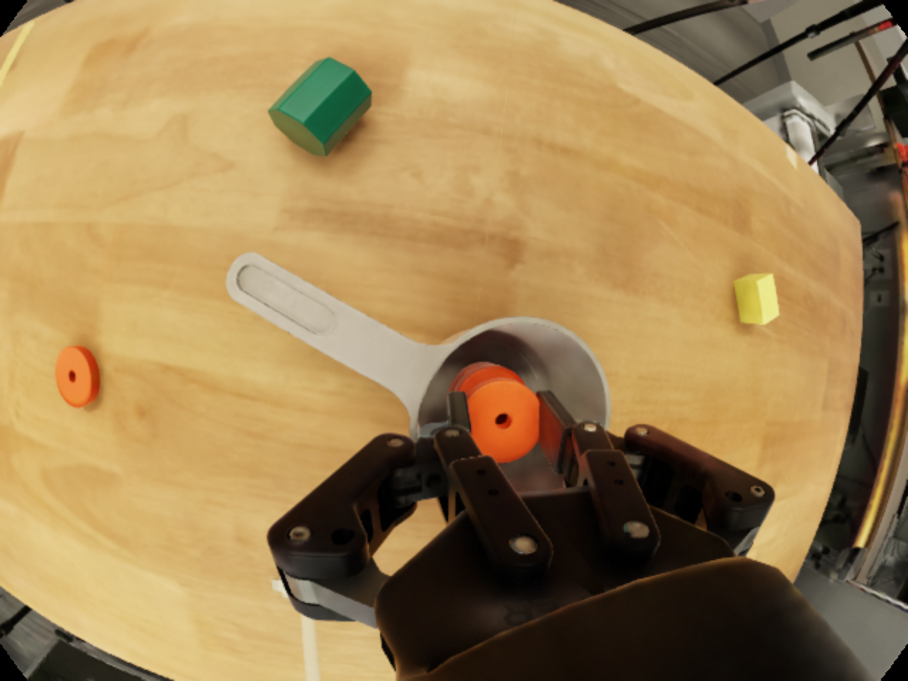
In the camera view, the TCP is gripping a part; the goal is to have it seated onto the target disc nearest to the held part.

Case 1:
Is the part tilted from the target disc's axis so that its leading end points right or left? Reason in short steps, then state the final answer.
Leading end at [498, 417]
10 mm back along its center line: [502, 422]
If it were straight, that would be at [506, 423]
The difference has a component of 3.2 px left
At about 2.18 px/mm, that's 3.2 / 2.18 = 1.5 mm
Its tail end leans asin(1.5 / 10) = 9° that way, so its leading end points right
So: Right
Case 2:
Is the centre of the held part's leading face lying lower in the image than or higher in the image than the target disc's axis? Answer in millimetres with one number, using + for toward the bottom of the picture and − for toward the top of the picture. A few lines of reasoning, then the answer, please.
Leading end at [498, 417], target disc at [493, 404]
Gap along the axis ≈ 9.2 mm
Pushed straight on, it lands at [492, 413]
Its miss has a component of 8.2 px toward the bottom of the picture
Scale that way ≈ 2.0 px/mm
Offset = 8.2 / 2.0 = 4.1 mm
So: +4.1
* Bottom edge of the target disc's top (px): [492, 442]
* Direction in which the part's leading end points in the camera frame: [-0.05, -0.01, 1.00]
